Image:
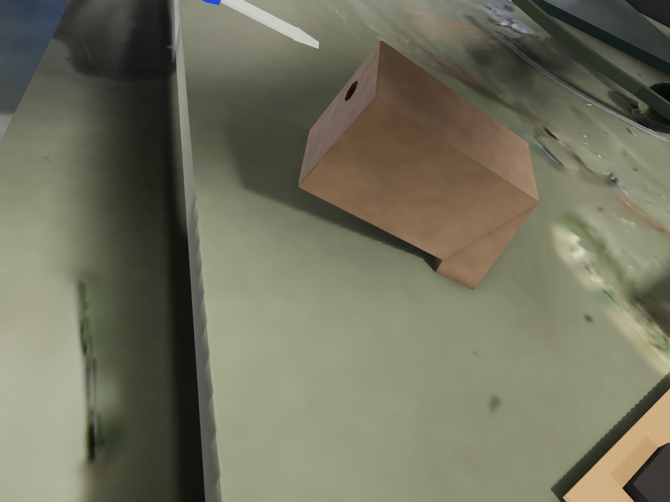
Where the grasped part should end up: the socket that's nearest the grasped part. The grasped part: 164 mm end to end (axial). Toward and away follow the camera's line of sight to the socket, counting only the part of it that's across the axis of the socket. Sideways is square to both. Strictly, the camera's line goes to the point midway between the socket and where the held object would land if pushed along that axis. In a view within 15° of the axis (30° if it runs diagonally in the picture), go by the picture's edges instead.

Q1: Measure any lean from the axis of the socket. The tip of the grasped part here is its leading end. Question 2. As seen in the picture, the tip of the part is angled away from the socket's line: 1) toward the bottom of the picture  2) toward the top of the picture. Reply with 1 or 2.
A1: 2

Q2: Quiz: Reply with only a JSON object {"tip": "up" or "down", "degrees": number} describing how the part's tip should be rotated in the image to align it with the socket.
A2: {"tip": "down", "degrees": 6}

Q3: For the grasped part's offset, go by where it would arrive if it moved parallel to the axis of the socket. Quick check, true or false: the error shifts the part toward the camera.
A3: True

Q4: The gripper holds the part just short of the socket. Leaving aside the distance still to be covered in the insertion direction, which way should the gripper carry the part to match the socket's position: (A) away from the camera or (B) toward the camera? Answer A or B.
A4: A

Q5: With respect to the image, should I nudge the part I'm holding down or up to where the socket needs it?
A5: down
